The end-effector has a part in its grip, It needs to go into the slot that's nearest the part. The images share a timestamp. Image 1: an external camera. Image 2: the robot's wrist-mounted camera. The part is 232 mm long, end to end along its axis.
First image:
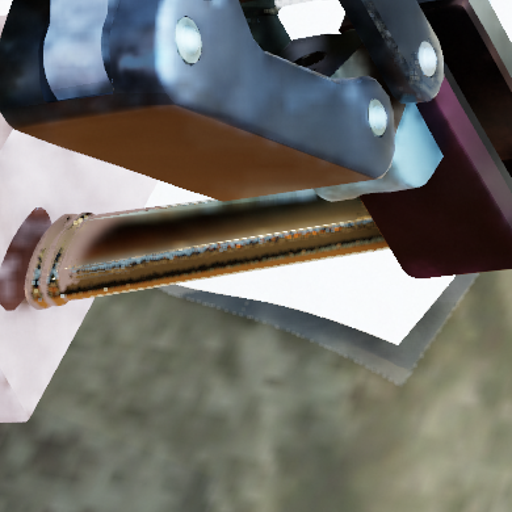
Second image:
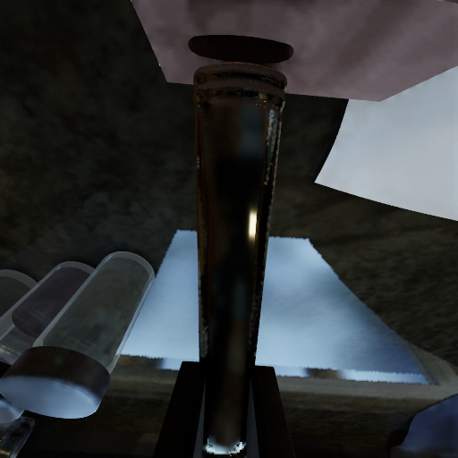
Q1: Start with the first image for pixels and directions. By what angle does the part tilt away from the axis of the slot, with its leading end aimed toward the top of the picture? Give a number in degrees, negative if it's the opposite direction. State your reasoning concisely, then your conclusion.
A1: Leading end at (42, 263)
50 mm back along its center line: (287, 227)
If it were straight, that would be at (295, 245)
The difference has a component of 18.8 px toward the top of the picture
At about 6.1 px/mm, that's 18.8 / 6.1 = 3.1 mm
Its back end leans asin(3.1 / 50) = 4° that way, so its leading end points toward the bottom of the picture
Final answer: -4
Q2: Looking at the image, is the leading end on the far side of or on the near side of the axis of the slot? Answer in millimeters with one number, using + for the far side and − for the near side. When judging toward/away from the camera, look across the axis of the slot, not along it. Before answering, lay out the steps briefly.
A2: The first image: leading end at (42, 263), slot at (24, 258)
The second image: leading end at (240, 68), slot at (241, 50)
Let g be the gap along the axis, d the offset away from the first image's camera, and s the offset downward in the first image
s ≈ 1.1 mm
In the first image it looks 3.0 mm out along the axis: 0.83 g + 0.56 d = 3.0
In the second image it looks 0.2 mm across the axis (right is positive): 0.7 d - 0.71 s = 0.2
Solving: g = 2.7 mm, d = 1.4 mm
Final answer: 1.4
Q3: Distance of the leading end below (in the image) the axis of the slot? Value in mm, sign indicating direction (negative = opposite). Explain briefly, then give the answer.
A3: Leading end at (42, 263), slot at (24, 258)
Gap along the axis ≈ 2.7 mm
Pushed straight in, it lands at (29, 264)
Its miss has a component of 6.1 px toward the bottom of the picture
Scale that way ≈ 5.74 px/mm
Offset = 6.1 / 5.74 = 1.1 mm
Final answer: 1.1
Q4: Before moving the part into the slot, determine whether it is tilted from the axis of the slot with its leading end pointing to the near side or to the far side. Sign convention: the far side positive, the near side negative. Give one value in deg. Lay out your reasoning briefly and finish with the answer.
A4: If it were straight, the part would be seen about 56° from end-on
It's seen about 54° from end-on
Its back end leans 56 - 54 = 2° to the near side, so its leading end points to the far side
Final answer: 2
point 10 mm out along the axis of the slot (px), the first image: (72, 255)
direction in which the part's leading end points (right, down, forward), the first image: [-0.79, 0.11, 0.60]
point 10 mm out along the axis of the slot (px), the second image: (238, 101)
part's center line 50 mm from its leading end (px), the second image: (231, 280)
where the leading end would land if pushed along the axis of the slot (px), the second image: (241, 55)
